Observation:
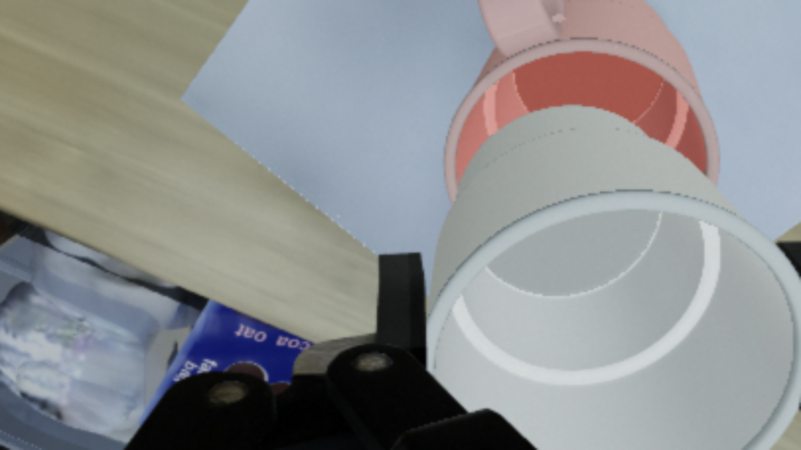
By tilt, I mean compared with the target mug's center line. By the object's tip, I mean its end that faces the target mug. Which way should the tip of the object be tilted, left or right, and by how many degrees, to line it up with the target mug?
Right, 10 degrees
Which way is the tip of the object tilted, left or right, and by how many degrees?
Left, 10 degrees
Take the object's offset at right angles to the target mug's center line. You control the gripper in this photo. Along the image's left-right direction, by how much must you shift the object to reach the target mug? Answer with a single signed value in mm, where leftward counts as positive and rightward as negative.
-2.5 mm
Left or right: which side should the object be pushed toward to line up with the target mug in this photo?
right
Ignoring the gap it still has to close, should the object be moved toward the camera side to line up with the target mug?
Yes
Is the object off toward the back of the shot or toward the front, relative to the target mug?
Toward the back
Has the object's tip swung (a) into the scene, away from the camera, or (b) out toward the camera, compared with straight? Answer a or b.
a
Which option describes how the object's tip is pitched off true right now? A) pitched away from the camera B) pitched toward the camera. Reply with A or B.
A
